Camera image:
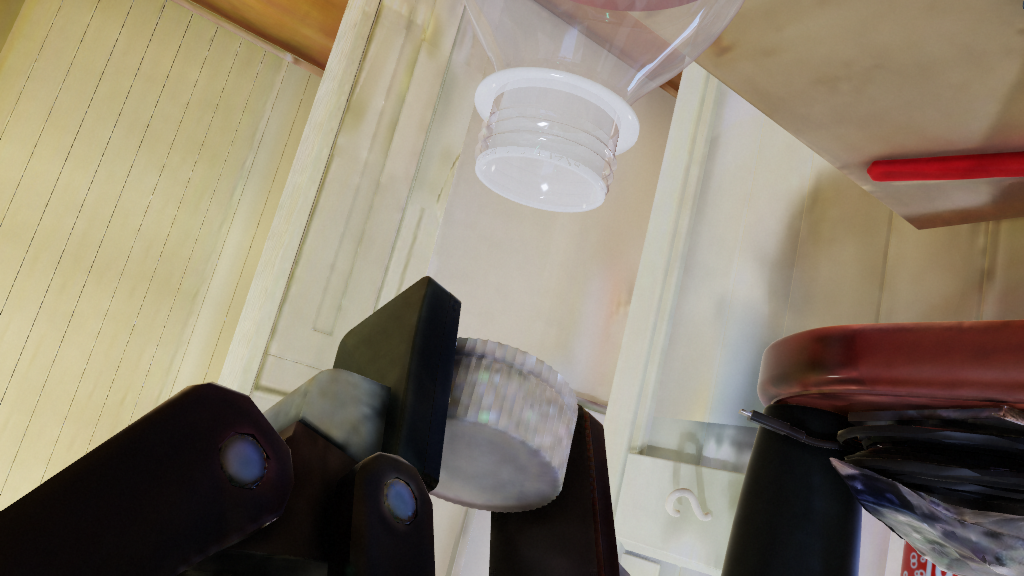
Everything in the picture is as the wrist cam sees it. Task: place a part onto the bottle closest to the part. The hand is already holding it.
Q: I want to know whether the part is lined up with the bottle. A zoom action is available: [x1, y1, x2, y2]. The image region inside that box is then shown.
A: [290, 0, 810, 520]
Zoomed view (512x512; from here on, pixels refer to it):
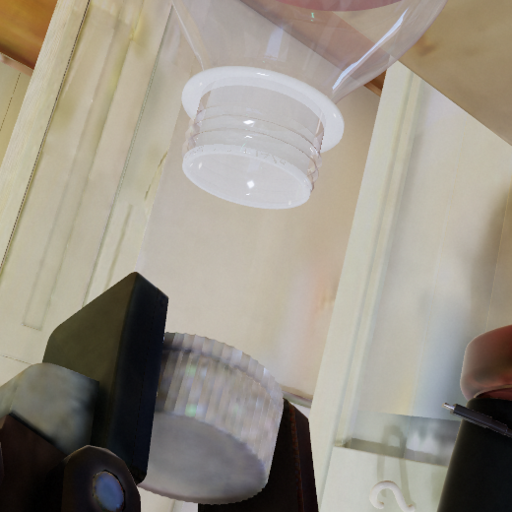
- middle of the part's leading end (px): (196, 386)
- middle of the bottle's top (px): (245, 182)
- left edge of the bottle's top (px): (180, 165)
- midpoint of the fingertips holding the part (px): (186, 372)
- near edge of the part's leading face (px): (211, 335)
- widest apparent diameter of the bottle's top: 131 px
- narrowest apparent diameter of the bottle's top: 50 px
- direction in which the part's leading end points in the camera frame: [0.21, -0.73, 0.65]
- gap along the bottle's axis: 39.8 mm
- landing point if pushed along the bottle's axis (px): (250, 176)
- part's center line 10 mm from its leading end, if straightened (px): (182, 444)
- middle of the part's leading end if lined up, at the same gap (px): (192, 387)
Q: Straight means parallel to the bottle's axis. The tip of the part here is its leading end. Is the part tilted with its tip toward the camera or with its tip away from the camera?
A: It's tilted 26° with its tip away from the camera.
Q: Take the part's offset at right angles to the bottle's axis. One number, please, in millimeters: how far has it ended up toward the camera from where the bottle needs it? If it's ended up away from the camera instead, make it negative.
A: +3.4 mm
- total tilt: 26 deg
